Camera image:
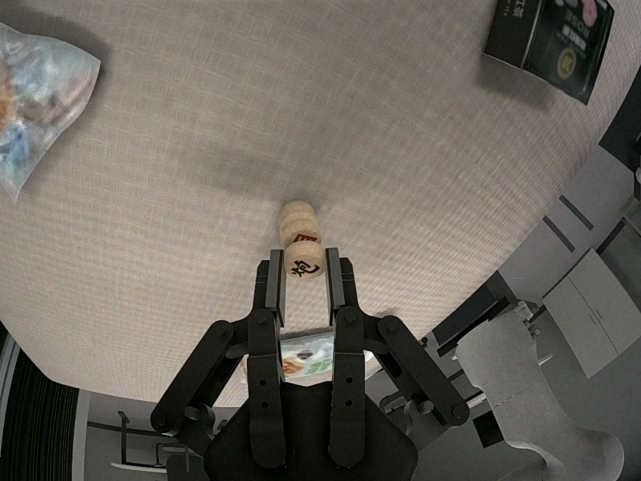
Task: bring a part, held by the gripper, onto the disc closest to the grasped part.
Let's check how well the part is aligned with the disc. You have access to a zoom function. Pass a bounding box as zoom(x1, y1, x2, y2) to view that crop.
zoom(250, 210, 350, 310)
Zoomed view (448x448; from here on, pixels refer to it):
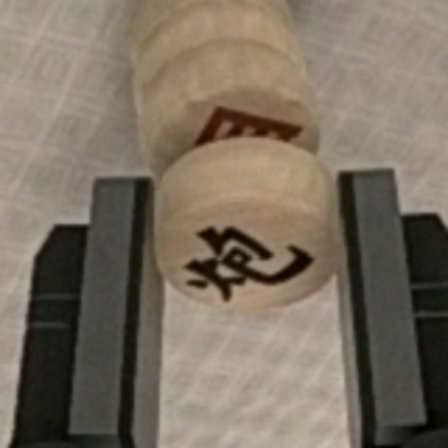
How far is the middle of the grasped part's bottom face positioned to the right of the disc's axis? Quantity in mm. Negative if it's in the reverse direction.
0
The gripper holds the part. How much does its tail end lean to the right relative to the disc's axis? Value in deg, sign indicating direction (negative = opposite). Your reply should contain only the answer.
-10
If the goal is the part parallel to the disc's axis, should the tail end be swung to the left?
no
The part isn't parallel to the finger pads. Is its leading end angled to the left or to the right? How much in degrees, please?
0°
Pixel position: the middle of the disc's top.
[236, 153]
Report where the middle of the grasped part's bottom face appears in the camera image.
[248, 194]
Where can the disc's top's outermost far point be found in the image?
[250, 210]
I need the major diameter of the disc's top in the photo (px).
175 px
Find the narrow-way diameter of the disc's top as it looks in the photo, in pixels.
122 px
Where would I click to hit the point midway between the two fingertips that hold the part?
[247, 262]
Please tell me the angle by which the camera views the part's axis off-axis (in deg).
49°
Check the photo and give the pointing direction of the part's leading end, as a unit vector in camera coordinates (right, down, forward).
[-0.05, -0.73, 0.69]
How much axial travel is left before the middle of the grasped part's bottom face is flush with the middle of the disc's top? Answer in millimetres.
7 mm
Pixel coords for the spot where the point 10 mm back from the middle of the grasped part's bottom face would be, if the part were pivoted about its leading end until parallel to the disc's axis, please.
[262, 252]
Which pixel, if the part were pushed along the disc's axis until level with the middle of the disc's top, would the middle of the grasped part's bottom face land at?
[237, 154]
